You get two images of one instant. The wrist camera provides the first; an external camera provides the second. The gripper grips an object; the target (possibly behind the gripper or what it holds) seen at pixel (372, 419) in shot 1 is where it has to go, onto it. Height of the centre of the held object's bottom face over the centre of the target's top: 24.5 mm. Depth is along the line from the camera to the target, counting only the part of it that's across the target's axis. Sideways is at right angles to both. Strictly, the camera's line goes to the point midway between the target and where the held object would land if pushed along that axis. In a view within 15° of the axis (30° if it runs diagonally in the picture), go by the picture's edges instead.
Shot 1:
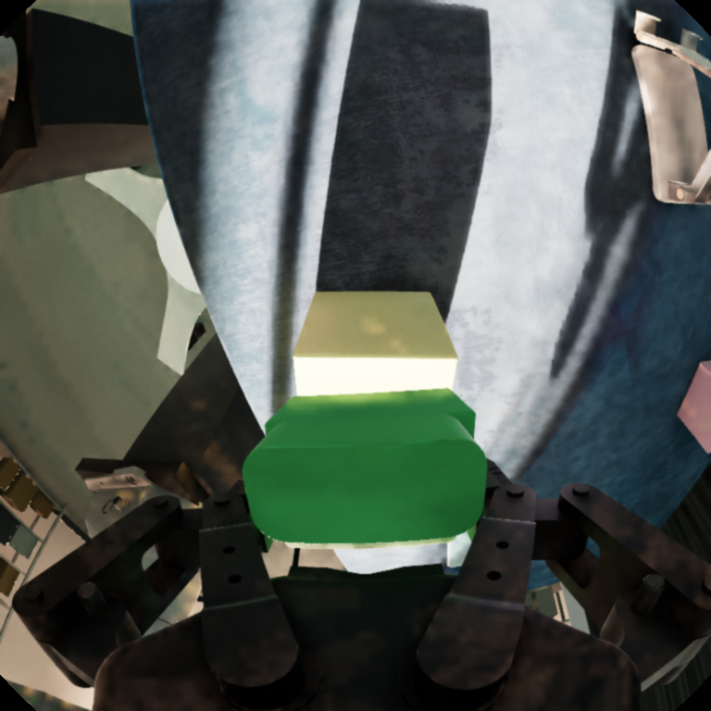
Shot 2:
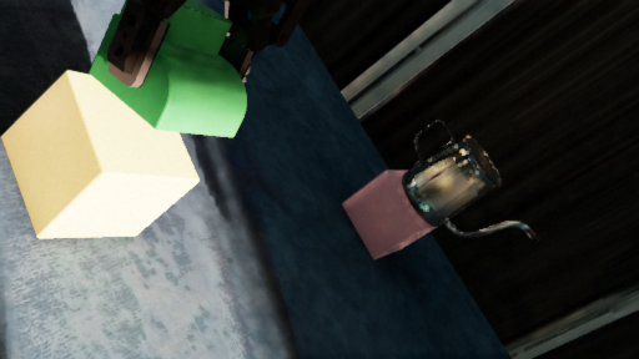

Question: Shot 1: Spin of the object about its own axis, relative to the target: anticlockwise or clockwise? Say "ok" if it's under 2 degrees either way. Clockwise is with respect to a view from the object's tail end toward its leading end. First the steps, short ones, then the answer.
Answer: Across its leading end, its midline runs from (292, 464) to (449, 457)
Matched to the target, that would run from (292, 459) to (449, 462)
So it's rolled about 4° anticlockwise
=> Anticlockwise
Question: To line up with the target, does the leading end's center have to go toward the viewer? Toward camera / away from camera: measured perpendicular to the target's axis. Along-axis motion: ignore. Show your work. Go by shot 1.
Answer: Shot 1: leading end at (370, 463), target at (372, 419)
Shot 2: leading end at (163, 107), target at (136, 127)
Let g be the gap along the axis, d the offset away from shot 1's camera, and s the offset to the right in shot 1
s ≈ -0.3 mm
In shot 1 it looks 18.9 mm out along the axis: 0.68 g + 0.73 d = 18.9
In shot 2 it looks 18.8 mm out along the axis: 0.81 g - 0.34 d + 0.47 s = 18.8
Solving: g = 24.6 mm, d = 3.0 mm
=> Yes
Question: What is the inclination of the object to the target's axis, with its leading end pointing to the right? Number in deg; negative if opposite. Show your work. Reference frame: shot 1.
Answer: Leading end at (370, 463)
50 mm back along its center line: (368, 533)
If it were straight, that would be at (367, 573)
The difference has a component of 0.4 px to the right
At about 3.24 px/mm, that's 0.4 / 3.24 = 0.1 mm
Its tail end leans asin(0.1 / 50) = 0° that way
=> 0
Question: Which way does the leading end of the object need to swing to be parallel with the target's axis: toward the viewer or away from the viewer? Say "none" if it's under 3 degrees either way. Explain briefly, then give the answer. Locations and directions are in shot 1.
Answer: If it were straight, the object would be seen about 51° from end-on
It's seen about 25° from end-on
Its tail end leans 51 - 25 = 26° toward the viewer, so its leading end points away from the viewer
=> Toward
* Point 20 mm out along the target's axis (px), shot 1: (371, 450)
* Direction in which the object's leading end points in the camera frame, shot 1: [0.05, -0.11, 0.99]
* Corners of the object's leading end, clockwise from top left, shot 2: (82, 72), (169, 88), (237, 138), (155, 131)
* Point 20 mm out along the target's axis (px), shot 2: (157, 107)
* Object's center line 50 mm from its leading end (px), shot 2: (201, 27)
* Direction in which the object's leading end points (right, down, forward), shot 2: [-0.48, 0.84, 0.26]
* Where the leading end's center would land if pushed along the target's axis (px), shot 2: (137, 131)
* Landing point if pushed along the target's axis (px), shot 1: (371, 423)
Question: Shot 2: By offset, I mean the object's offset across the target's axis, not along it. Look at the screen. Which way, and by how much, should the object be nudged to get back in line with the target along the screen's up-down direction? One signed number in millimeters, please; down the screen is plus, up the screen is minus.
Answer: -2.3 mm
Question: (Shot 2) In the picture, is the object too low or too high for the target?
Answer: It's too low in the picture.
